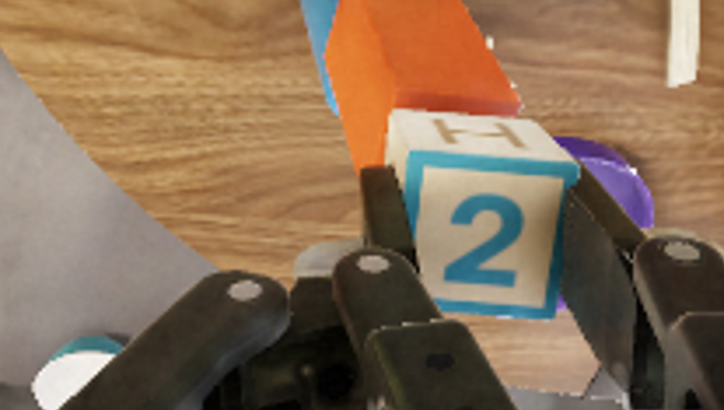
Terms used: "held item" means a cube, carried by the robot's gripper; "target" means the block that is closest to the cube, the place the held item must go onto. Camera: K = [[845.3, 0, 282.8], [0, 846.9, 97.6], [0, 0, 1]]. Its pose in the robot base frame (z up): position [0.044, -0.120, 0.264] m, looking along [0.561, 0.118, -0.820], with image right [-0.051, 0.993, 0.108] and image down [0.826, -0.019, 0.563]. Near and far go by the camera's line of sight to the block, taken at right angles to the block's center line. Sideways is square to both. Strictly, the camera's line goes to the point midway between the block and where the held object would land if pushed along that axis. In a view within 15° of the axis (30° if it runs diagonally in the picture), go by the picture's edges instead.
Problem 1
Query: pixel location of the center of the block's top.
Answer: [440, 149]
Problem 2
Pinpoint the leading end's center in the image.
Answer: [453, 182]
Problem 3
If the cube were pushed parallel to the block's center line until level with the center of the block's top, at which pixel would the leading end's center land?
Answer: [440, 152]
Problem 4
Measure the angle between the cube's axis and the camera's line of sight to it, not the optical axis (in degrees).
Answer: 21 degrees
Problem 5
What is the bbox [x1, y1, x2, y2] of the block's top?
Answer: [359, 86, 526, 206]
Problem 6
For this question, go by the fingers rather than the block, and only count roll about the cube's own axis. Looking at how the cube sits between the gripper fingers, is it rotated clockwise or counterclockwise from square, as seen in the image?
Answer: Clockwise
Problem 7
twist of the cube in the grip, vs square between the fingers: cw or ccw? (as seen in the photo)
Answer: cw
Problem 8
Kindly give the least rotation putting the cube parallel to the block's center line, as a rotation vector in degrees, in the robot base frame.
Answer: [-8, 21, 0]
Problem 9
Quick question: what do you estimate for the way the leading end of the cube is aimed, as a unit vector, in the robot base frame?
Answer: [0.36, 0.14, -0.92]
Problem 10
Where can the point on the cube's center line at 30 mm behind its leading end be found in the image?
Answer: [483, 237]
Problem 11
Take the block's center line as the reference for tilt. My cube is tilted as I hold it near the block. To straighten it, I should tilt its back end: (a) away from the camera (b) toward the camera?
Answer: a
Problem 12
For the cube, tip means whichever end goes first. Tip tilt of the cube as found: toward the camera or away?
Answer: As found, the tip is tilted 22° away from the camera.
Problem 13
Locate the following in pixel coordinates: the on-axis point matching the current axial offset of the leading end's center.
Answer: [453, 180]
